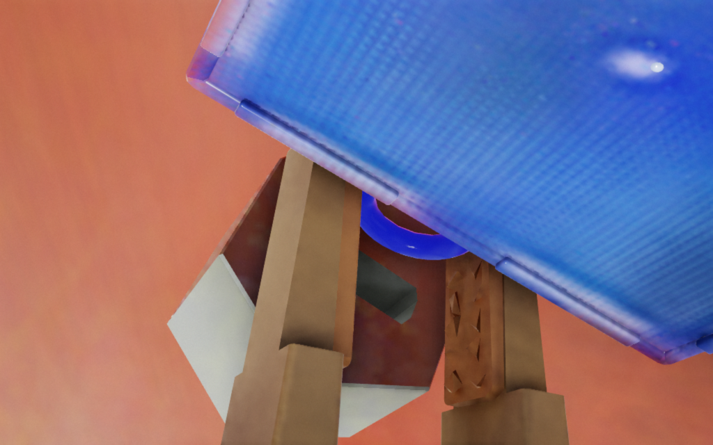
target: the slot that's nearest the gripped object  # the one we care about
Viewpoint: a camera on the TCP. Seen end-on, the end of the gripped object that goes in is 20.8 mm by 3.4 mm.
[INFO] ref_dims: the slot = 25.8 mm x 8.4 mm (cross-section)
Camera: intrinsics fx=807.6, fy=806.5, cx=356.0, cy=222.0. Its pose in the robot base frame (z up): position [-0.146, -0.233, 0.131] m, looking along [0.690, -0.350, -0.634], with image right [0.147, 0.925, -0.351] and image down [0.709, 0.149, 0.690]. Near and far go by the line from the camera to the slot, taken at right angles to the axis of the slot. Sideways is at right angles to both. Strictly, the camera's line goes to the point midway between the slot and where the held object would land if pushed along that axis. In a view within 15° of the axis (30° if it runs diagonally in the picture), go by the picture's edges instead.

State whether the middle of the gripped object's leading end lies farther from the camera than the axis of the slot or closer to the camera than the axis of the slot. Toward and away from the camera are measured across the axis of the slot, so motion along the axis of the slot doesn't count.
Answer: Closer

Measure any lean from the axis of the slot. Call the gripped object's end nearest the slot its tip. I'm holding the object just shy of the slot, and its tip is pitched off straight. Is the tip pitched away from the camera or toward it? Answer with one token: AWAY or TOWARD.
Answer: AWAY

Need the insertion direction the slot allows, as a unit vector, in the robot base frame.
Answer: [0.79, -0.62, 0.00]

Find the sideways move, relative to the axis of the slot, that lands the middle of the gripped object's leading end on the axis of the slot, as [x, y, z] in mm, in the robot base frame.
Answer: [0.4, 0.6, -1.6]

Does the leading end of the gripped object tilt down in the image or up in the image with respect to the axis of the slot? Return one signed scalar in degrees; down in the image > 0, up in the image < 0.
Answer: -1

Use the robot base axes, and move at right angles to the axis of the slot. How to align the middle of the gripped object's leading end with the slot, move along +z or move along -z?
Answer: -z

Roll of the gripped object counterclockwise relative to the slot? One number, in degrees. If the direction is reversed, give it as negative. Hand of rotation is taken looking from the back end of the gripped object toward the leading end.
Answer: 5

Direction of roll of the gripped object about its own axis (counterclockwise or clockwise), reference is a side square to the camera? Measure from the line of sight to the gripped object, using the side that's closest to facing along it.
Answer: Counterclockwise
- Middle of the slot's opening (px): (353, 269)
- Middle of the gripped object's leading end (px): (383, 239)
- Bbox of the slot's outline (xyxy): [287, 215, 416, 323]
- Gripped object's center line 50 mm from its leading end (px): (593, 55)
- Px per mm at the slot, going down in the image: 5.8
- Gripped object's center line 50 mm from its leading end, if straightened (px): (598, 40)
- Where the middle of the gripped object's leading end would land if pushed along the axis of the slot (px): (347, 273)
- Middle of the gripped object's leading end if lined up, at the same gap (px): (390, 235)
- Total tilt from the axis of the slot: 3 degrees
